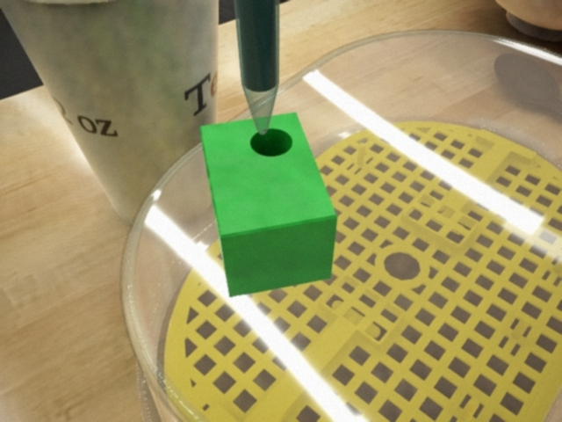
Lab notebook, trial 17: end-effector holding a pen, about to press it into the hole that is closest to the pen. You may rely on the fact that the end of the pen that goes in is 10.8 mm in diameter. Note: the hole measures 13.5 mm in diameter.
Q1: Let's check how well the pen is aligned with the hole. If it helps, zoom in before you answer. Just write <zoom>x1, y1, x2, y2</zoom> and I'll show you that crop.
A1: <zoom>170, 0, 350, 180</zoom>
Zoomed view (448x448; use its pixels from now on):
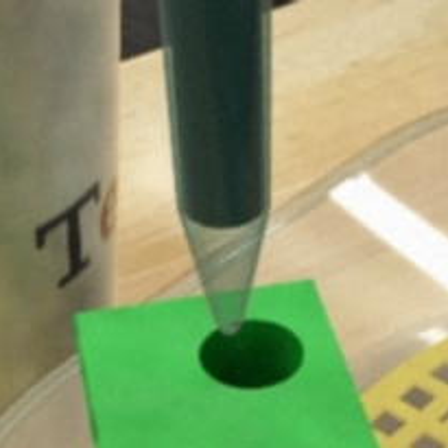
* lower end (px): (229, 329)
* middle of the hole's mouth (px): (251, 353)
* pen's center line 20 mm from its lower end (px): (223, 189)
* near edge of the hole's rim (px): (253, 389)
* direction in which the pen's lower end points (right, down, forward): [0.00, 0.67, 0.74]
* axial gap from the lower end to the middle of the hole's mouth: 0.006 m
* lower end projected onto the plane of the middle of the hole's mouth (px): (230, 369)
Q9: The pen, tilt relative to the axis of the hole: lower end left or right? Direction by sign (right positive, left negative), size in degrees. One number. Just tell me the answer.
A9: 0
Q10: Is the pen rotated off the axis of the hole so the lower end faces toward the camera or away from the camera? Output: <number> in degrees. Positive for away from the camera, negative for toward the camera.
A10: 0
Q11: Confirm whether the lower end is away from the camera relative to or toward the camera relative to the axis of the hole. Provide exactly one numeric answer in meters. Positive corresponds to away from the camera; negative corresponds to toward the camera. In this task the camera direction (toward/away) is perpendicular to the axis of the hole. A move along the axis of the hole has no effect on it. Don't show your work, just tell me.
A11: -0.003
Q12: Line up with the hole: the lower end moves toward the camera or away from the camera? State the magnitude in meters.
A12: 0.003 m away
